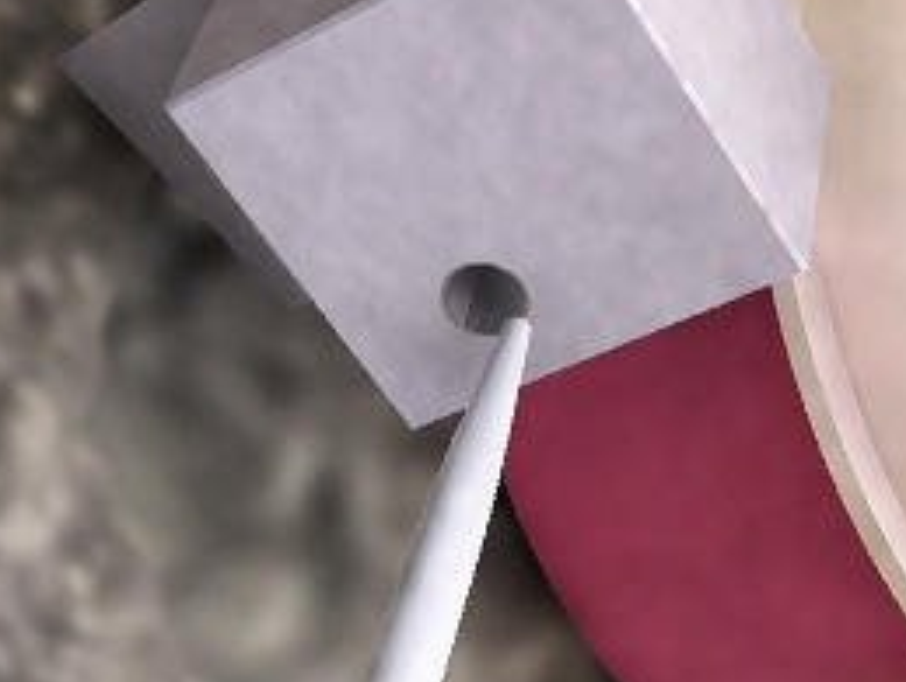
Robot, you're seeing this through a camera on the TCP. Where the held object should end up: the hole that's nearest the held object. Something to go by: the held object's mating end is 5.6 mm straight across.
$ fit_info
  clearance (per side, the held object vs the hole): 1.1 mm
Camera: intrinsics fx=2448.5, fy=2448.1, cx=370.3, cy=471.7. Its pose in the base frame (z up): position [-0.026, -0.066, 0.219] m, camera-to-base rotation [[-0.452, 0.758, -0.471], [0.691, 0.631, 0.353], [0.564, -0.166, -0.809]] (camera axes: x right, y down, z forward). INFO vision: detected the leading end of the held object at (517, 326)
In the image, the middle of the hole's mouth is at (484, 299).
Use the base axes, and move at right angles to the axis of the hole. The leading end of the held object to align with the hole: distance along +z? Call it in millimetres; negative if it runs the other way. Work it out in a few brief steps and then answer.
Move right ≈ -3.6 mm, along [-0.22, 0.82, 0.53]
Move farther from the camera ≈ 0.1 mm, along [0.32, 0.57, -0.76]
z: -3.6 × 0.53 + 0.1 × -0.76 = -2.0 mm
Final answer: -2.0
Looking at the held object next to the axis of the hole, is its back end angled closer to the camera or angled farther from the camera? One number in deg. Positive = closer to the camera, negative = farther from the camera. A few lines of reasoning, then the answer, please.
Leading end at (517, 326)
30 mm back along its center line: (439, 565)
If it were straight, that would be at (461, 541)
The difference has a component of 31.3 px farther from the camera
At about 8.77 px/mm, that's 31.3 / 8.77 = 3.6 mm
Its back end leans asin(3.6 / 30) = 7° that way, so its leading end points closer to the camera
Final answer: -7
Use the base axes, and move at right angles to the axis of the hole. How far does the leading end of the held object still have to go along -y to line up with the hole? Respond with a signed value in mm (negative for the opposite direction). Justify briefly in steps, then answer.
Move right ≈ -3.6 mm, along [-0.22, 0.82, 0.53]
Move farther from the camera ≈ 0.1 mm, along [0.32, 0.57, -0.76]
y: -3.6 × 0.82 + 0.1 × 0.57 = -2.9 mm
Final answer: 2.9
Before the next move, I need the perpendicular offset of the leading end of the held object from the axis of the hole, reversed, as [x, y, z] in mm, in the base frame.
[0.8, -2.9, -2.0]
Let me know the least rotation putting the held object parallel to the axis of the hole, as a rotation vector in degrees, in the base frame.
[1, -7, -2]
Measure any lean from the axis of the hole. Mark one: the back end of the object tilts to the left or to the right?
left
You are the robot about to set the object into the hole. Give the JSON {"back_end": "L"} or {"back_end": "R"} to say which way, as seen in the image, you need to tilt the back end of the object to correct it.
{"back_end": "R"}
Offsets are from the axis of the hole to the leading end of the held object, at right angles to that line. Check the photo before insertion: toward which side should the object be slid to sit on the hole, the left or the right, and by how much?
The left, 3.6 mm
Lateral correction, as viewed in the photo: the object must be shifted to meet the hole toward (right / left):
Left
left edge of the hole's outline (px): (443, 288)
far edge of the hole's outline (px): (476, 332)
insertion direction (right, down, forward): [0.20, -0.64, 0.75]
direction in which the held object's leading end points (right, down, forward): [0.26, -0.71, 0.66]
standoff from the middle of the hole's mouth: 2.9 mm
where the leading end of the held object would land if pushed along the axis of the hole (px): (522, 308)
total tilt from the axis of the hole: 7°
